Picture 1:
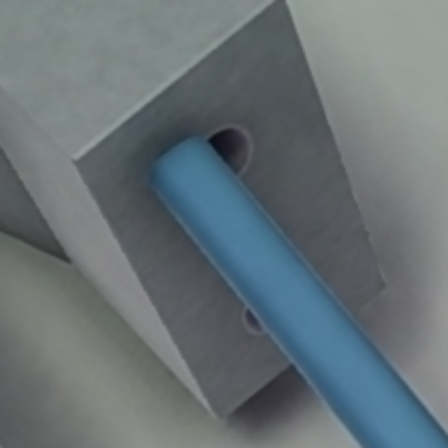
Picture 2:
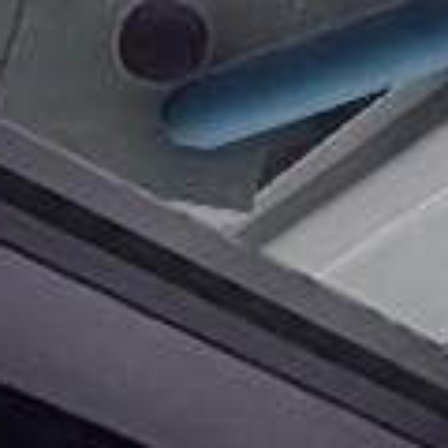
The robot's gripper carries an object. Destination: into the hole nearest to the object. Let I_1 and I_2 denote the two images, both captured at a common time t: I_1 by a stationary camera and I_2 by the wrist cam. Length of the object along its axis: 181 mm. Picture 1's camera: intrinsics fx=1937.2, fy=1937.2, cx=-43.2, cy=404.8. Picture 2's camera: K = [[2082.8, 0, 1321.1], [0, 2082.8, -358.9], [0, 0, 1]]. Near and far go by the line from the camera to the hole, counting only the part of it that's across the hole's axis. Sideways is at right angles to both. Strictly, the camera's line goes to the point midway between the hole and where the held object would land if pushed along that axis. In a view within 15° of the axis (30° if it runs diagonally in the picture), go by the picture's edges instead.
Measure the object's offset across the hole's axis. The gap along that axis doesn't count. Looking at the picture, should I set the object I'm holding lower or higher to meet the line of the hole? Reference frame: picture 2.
higher
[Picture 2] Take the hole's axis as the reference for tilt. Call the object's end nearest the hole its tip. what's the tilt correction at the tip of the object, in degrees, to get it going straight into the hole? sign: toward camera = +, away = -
-6.0°
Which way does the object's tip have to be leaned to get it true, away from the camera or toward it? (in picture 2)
Away
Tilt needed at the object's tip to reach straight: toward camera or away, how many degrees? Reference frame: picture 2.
Away, 6.0°
